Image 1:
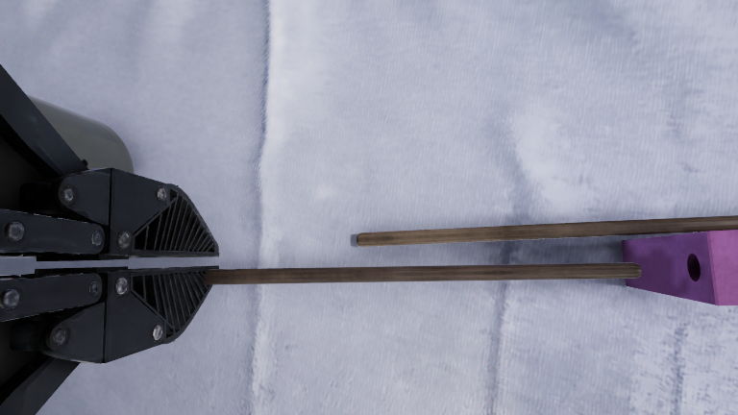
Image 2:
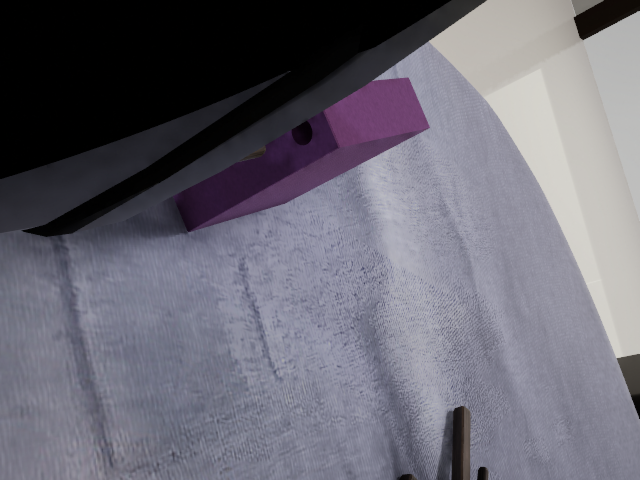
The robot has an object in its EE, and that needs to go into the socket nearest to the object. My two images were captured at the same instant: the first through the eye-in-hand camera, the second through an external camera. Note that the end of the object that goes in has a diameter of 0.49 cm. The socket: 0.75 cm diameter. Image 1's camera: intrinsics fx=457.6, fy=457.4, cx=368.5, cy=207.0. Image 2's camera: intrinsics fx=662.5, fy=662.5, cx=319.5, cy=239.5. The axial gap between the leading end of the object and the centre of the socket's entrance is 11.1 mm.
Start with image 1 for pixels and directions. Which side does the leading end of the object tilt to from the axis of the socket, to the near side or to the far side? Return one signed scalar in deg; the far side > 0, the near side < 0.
-6
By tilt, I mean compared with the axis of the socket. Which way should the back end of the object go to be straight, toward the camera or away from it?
Toward the camera, by 6°.
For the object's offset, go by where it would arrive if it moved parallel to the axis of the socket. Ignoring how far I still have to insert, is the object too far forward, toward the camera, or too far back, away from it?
It's too far back.
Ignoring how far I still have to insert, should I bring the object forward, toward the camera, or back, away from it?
I should bring it forward.
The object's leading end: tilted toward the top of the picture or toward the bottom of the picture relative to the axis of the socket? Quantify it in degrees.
1 deg down
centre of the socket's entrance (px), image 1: (693, 267)
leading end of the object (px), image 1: (640, 270)
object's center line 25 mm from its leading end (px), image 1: (547, 271)
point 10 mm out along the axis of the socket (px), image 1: (652, 268)
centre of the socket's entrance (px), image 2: (301, 132)
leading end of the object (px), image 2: (261, 148)
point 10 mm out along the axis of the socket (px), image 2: (278, 136)
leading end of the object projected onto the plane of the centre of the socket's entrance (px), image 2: (287, 143)
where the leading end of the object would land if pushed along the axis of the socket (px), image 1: (683, 268)
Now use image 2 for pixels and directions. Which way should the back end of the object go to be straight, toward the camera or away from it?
Toward the camera, by 6°.
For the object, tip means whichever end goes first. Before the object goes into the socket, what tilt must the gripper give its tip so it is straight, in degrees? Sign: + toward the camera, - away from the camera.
-6°
